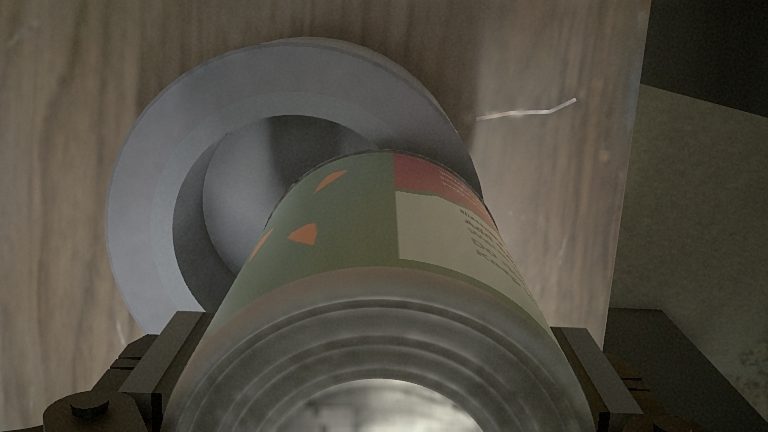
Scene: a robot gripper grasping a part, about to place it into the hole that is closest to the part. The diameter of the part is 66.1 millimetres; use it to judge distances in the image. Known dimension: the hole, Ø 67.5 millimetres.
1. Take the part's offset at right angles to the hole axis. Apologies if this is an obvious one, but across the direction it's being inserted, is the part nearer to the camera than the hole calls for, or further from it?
further
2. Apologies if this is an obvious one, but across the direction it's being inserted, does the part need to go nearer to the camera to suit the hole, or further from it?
nearer
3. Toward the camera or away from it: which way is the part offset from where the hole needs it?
Away
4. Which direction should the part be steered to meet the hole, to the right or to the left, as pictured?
It should be steered to the left.
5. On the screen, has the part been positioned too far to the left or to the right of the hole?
It has been positioned too far to the right.
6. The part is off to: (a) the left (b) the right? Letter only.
b
